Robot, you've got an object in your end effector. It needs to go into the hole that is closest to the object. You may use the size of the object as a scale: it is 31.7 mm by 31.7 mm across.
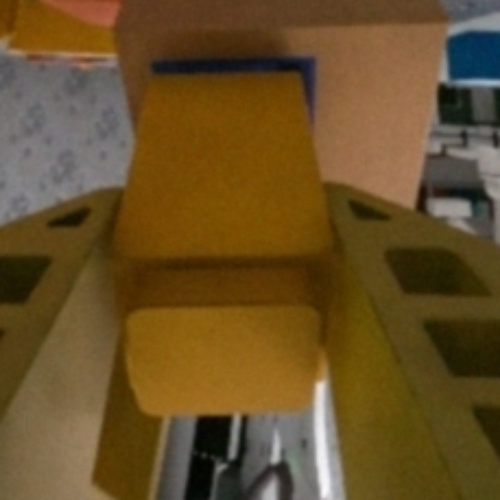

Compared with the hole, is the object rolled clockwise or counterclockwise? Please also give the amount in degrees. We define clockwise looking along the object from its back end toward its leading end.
2° clockwise
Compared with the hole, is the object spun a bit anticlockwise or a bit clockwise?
clockwise
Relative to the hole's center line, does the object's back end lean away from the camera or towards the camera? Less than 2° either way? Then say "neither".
towards
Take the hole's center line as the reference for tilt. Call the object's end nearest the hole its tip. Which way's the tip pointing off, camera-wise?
Away from the camera.
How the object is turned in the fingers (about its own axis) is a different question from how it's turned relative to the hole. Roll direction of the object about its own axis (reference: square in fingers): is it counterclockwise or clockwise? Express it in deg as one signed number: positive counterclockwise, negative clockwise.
1
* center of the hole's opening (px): (236, 117)
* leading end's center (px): (226, 130)
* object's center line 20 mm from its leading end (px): (225, 213)
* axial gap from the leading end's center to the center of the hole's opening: 0.0038 m
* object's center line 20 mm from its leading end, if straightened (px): (223, 219)
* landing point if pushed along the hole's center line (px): (226, 117)
